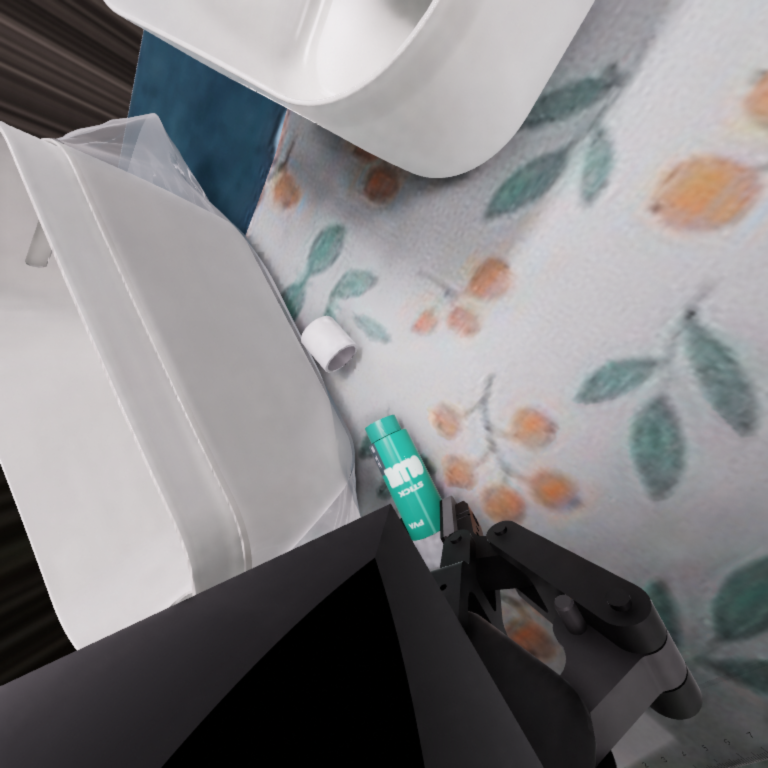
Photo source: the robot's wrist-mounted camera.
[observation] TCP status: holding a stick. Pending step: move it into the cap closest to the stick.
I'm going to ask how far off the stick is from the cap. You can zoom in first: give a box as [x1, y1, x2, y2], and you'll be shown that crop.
[260, 270, 520, 530]
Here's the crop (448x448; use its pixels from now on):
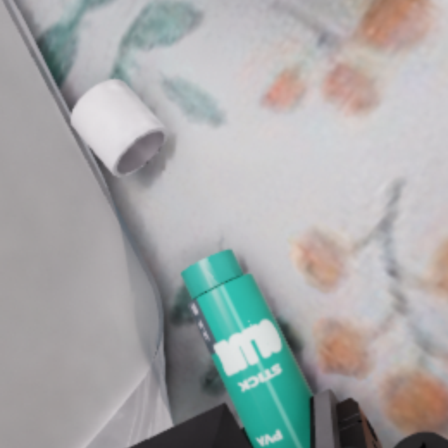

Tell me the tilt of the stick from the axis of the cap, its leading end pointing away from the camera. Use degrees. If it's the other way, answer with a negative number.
-0.4

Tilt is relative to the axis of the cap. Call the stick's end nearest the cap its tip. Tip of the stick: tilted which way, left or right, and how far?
14.7° to the right

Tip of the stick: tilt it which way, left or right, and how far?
14.7° to the left

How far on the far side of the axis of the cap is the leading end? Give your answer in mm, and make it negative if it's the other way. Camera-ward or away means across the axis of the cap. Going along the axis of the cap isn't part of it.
6.6

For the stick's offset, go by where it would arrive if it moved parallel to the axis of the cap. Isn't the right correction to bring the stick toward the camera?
Yes

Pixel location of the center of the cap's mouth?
(141, 152)

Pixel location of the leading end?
(206, 261)

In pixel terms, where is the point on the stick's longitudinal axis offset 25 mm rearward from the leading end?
(239, 329)

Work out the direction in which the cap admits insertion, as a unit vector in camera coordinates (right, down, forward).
[-0.65, -0.73, 0.23]

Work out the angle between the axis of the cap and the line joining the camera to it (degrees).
68.5

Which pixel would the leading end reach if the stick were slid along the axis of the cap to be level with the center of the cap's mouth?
(129, 171)

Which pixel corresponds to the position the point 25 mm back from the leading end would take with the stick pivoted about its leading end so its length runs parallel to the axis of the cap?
(255, 318)

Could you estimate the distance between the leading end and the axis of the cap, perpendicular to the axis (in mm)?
9.8
